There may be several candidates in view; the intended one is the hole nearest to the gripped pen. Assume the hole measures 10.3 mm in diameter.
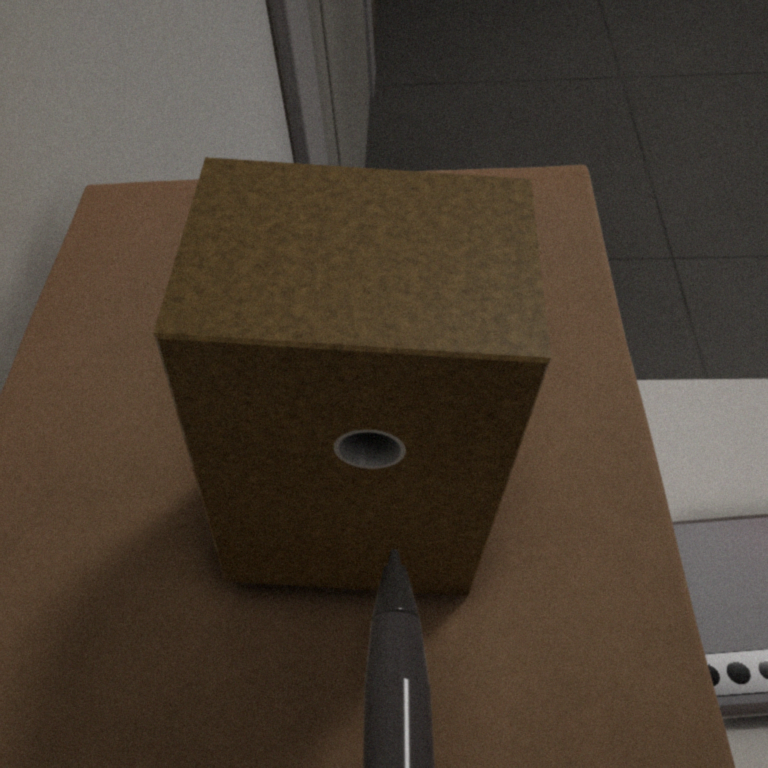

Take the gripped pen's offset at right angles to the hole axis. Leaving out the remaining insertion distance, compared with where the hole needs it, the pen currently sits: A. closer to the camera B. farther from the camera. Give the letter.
B

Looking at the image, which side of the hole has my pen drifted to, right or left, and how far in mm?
Right, 4.7 mm

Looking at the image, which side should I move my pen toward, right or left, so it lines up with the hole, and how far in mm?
Left, 4.7 mm

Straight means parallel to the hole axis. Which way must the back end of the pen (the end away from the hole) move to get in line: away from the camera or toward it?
Away from the camera

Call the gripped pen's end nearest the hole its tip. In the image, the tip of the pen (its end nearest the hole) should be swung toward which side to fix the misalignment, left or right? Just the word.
right
